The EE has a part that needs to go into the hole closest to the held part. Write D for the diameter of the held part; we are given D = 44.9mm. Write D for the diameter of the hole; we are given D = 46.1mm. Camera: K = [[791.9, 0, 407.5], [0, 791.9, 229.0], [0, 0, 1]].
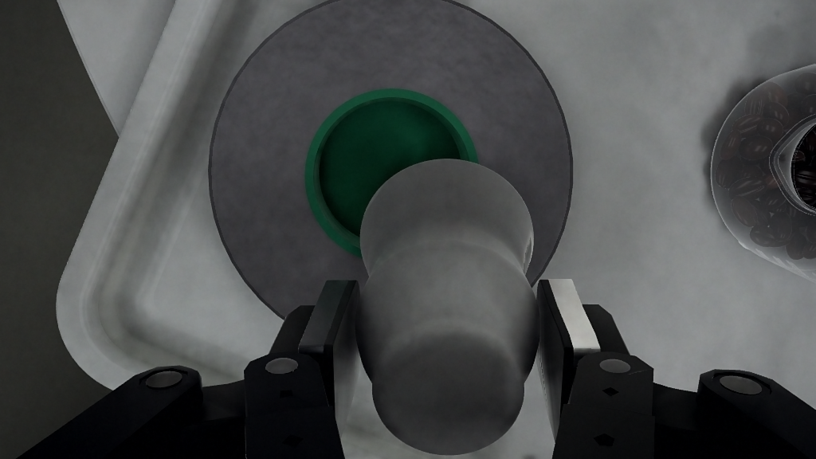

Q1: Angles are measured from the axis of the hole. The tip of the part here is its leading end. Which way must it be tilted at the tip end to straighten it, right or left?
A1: left
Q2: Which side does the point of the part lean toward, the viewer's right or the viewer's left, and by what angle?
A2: The viewer's right, 4.7°
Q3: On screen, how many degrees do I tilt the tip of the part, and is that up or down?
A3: 17.4°, down
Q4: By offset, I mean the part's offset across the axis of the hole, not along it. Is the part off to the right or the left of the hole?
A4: It's off to the right.
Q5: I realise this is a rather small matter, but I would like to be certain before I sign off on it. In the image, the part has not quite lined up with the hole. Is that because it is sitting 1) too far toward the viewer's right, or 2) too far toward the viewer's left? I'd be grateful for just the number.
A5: 1
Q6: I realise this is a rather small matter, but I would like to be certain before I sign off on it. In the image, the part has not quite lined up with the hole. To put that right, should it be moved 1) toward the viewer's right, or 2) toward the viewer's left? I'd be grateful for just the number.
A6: 2
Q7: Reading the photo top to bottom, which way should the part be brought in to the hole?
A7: Toward the top
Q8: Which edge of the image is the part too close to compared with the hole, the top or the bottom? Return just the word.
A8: bottom
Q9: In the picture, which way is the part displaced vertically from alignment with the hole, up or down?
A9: Down
